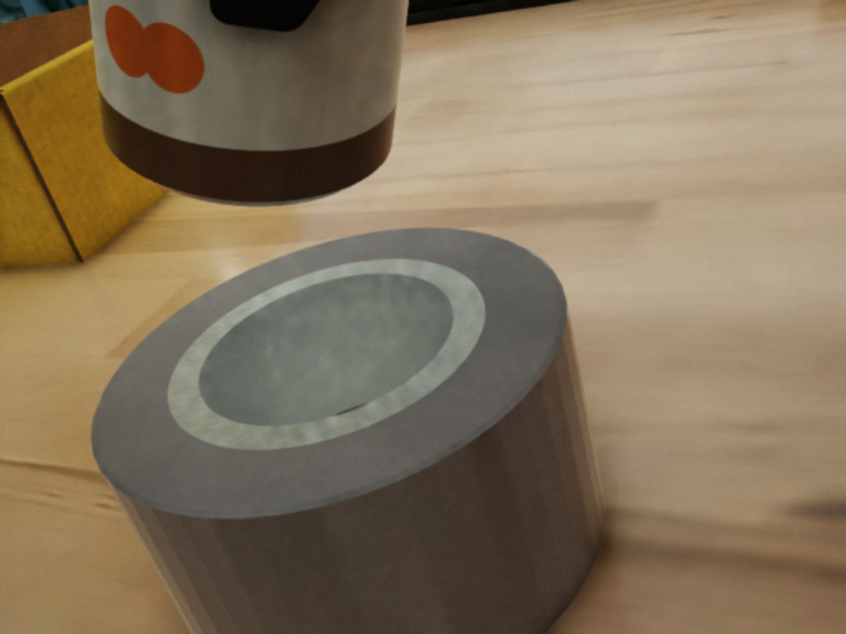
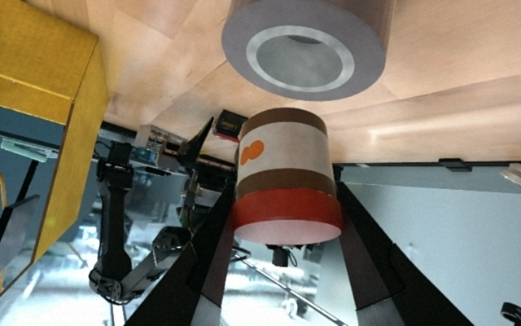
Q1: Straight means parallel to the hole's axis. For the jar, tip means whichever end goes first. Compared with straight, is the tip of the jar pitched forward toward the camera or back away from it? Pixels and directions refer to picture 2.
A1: The tip is pitched back away from the camera.
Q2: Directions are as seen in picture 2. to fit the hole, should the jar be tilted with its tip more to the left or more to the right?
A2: right
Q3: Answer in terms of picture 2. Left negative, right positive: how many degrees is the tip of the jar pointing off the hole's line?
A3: -12°
